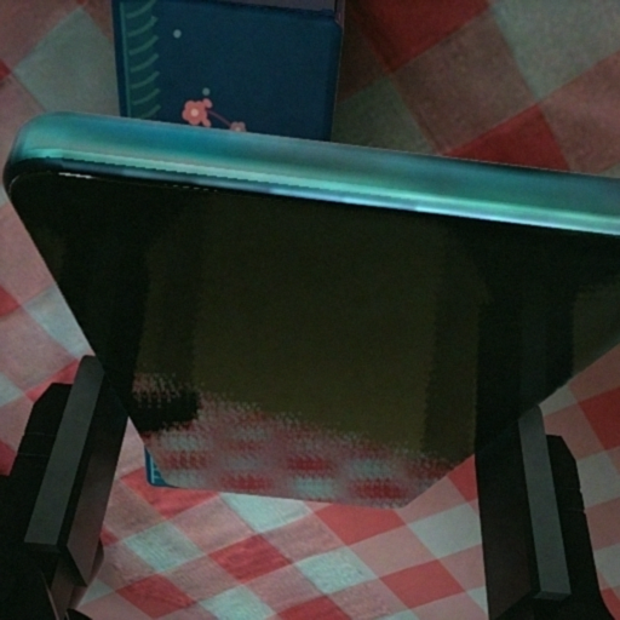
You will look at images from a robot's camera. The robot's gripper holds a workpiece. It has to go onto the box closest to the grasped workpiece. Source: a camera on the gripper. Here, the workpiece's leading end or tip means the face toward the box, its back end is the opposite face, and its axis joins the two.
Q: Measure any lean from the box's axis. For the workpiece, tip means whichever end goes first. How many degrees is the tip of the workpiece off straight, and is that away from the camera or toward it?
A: 28.9°, toward the camera
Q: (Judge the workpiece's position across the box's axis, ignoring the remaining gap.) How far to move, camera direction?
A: 20.3 mm away from the camera.
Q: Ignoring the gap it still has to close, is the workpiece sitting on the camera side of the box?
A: Yes
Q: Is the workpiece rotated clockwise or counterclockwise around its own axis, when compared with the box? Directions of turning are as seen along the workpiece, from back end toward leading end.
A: clockwise
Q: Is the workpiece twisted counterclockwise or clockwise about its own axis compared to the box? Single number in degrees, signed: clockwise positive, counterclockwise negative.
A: 2.0
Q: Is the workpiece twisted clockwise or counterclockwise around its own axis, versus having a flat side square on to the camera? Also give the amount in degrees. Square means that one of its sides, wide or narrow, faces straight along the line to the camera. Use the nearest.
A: 3.5° clockwise
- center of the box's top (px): (221, 306)
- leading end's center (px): (309, 392)
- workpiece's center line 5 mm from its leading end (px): (307, 416)
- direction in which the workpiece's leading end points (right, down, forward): [0.08, -0.90, 0.43]
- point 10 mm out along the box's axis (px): (216, 328)
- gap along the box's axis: 51.8 mm
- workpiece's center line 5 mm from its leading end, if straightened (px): (308, 409)
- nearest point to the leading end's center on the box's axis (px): (186, 443)
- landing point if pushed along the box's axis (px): (318, 260)
